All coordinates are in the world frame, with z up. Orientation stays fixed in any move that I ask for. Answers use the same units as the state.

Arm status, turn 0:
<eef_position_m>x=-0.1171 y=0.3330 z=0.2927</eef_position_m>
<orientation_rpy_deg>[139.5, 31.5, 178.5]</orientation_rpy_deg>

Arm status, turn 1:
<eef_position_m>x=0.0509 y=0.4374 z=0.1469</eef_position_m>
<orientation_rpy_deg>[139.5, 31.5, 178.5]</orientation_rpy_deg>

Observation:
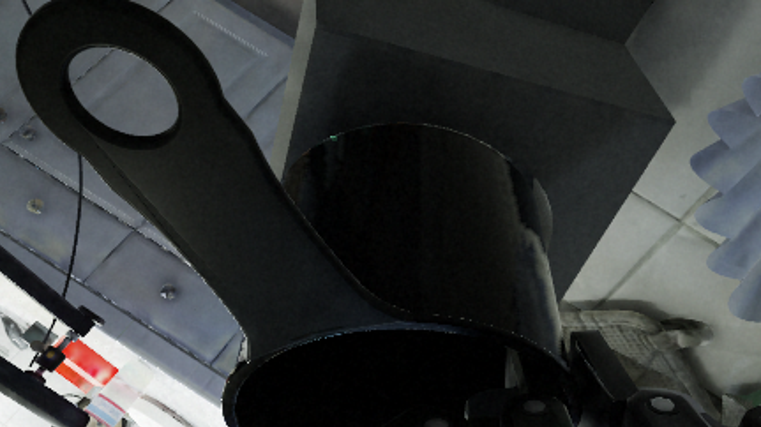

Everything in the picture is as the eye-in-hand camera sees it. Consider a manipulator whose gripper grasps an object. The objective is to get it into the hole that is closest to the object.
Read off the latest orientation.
[139.5, 31.5, 178.5]
